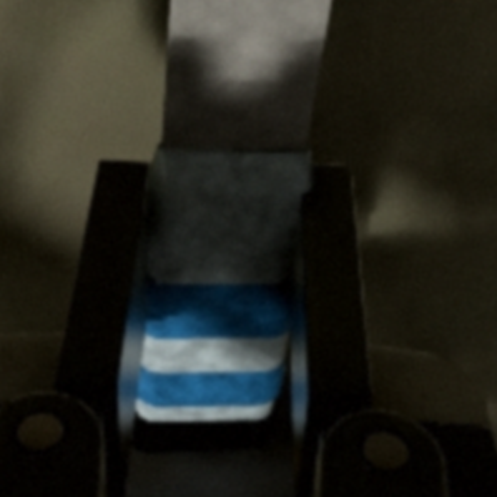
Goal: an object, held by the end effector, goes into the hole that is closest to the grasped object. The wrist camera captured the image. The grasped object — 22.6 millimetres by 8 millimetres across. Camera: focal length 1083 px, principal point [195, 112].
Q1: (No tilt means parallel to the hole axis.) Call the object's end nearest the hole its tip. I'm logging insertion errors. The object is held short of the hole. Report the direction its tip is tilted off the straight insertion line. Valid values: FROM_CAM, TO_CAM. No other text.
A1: FROM_CAM
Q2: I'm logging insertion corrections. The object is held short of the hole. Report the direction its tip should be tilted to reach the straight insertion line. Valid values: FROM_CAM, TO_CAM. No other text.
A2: TO_CAM
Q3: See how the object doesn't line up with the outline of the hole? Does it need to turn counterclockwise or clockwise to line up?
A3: clockwise
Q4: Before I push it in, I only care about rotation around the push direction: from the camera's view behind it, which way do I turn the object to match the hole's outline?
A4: Clockwise
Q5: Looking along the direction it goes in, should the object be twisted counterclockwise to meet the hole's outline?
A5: No.
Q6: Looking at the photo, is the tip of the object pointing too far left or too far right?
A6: It's pointing too far left.
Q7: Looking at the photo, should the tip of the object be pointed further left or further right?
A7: It should be pointed further right.
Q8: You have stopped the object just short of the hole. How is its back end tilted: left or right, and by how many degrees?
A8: Right, 10°
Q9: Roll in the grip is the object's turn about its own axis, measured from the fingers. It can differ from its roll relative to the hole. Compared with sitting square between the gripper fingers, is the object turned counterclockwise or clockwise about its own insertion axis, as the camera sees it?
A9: Counterclockwise
